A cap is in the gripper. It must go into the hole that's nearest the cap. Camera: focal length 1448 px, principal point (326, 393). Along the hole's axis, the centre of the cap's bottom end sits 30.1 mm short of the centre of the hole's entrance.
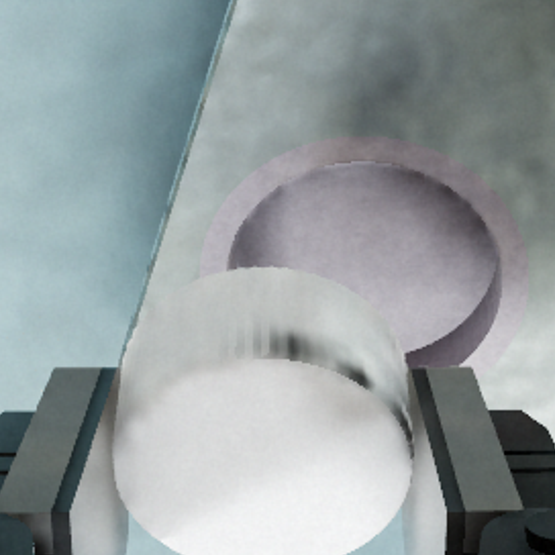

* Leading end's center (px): (265, 375)
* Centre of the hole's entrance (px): (363, 286)
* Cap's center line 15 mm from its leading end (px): (263, 468)
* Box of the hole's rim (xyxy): [226, 162, 502, 396]
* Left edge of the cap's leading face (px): (122, 369)
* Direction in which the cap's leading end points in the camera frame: [-0.02, -0.66, 0.75]
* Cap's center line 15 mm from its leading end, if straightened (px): (254, 459)
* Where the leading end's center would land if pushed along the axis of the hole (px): (283, 239)
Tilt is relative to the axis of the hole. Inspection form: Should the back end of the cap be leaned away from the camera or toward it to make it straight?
The back end should be leaned 5° toward the camera.
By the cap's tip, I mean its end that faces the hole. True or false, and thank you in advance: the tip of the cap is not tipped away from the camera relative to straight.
True
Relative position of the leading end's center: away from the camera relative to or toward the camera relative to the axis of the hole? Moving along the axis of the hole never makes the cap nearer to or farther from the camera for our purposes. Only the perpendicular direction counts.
Toward
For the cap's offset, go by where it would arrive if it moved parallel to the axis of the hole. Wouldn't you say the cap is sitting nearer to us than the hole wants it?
Yes
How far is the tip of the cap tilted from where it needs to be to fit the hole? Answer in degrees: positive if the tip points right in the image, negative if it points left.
-4°
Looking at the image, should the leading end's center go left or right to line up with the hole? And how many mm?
Right, 11.0 mm
